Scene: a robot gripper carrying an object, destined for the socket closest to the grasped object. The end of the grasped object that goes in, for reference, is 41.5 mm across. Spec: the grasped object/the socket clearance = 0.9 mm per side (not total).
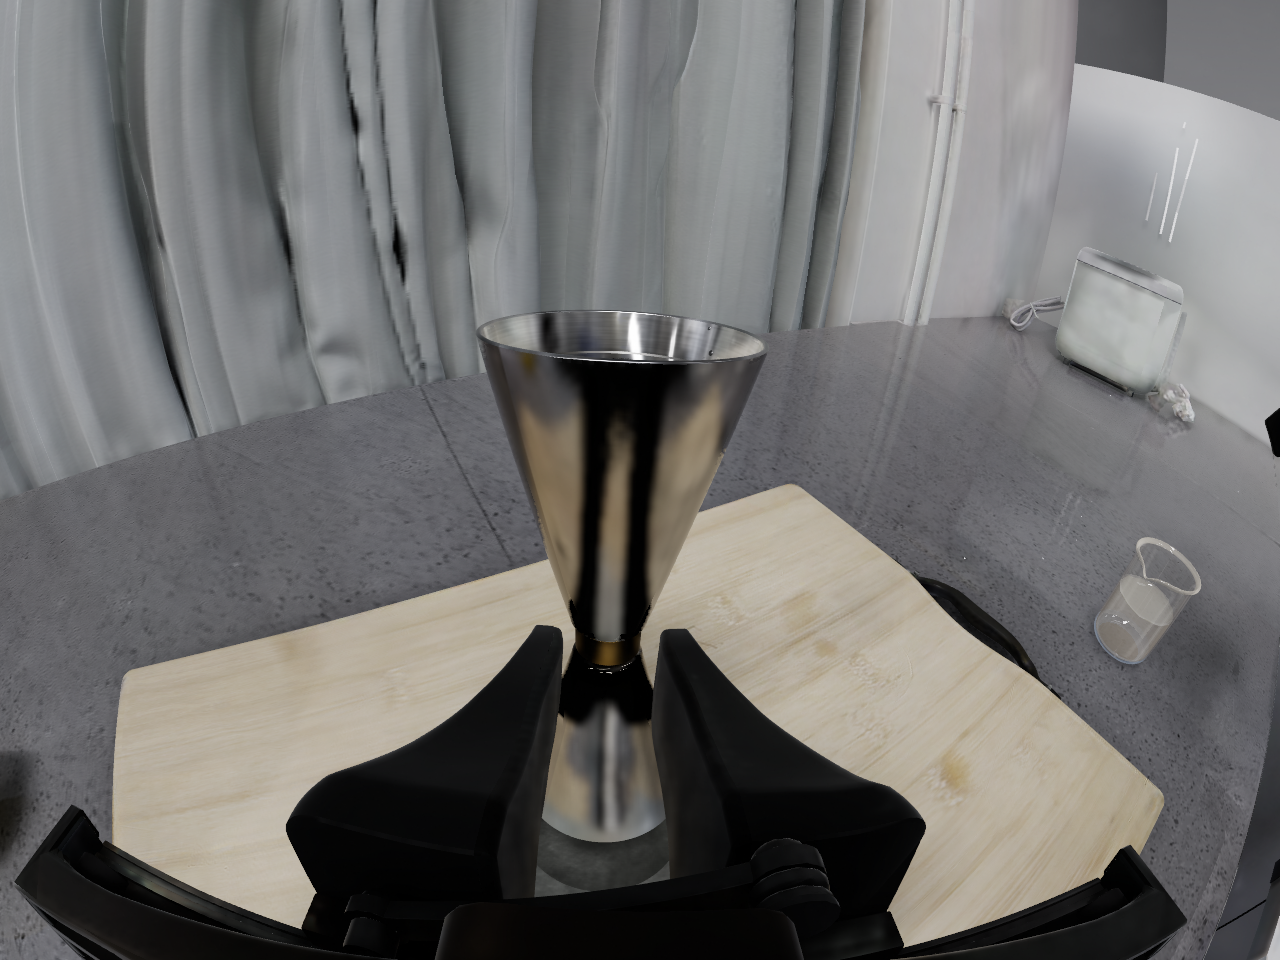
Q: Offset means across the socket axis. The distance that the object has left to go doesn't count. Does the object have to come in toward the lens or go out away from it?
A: in

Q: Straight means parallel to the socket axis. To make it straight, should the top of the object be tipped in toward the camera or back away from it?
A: It should be tipped 8.6 degrees in toward the camera.

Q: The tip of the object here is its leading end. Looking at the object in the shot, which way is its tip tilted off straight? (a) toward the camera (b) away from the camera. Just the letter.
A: a

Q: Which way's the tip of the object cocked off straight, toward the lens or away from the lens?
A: Toward
